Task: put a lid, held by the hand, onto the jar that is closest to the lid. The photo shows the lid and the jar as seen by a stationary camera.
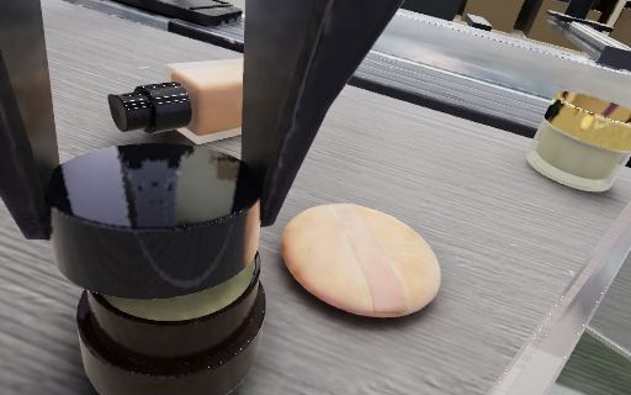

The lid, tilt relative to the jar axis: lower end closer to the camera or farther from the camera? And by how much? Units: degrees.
Closer, 7°
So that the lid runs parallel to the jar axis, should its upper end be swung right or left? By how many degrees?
Right, 1°
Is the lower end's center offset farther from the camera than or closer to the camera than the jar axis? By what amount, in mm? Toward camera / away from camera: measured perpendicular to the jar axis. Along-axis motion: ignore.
Farther, 2.6 mm
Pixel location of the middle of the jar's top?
[178, 259]
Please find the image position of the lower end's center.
[163, 237]
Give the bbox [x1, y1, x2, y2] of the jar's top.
[84, 210, 260, 325]
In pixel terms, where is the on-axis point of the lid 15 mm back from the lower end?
[162, 180]
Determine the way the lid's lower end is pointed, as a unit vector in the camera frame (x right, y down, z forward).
[-0.14, 0.89, 0.43]
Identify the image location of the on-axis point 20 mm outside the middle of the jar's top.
[180, 189]
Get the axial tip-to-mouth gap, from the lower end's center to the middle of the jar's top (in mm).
4.6 mm
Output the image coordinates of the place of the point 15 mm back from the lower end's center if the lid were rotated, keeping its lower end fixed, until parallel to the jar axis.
[163, 184]
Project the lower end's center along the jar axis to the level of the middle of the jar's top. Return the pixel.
[163, 252]
